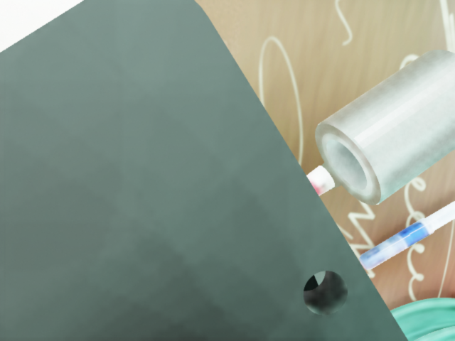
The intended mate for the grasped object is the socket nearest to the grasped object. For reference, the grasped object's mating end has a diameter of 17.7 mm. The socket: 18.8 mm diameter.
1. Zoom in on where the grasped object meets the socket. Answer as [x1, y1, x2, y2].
[280, 120, 380, 220]
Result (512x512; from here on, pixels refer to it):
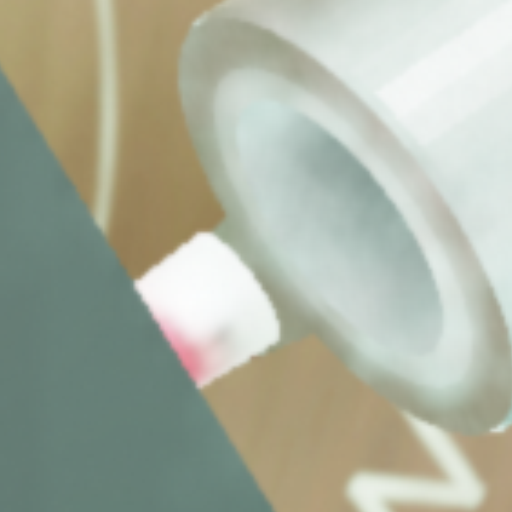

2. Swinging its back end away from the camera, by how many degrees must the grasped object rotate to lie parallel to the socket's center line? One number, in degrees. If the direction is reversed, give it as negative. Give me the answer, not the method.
-3

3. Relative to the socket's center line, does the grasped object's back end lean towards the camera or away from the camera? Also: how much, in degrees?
Away, 3 degrees

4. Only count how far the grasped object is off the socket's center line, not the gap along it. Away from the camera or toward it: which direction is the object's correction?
Toward the camera.
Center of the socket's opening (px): [336, 229]
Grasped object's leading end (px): [237, 287]
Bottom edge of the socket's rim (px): [429, 354]
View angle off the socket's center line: 68 degrees
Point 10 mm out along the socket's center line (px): [208, 317]
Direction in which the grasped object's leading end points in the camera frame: [0.83, -0.55, 0.11]
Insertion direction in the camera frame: [0.82, -0.54, 0.16]
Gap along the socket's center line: 6 mm
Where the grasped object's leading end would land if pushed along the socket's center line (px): [310, 237]
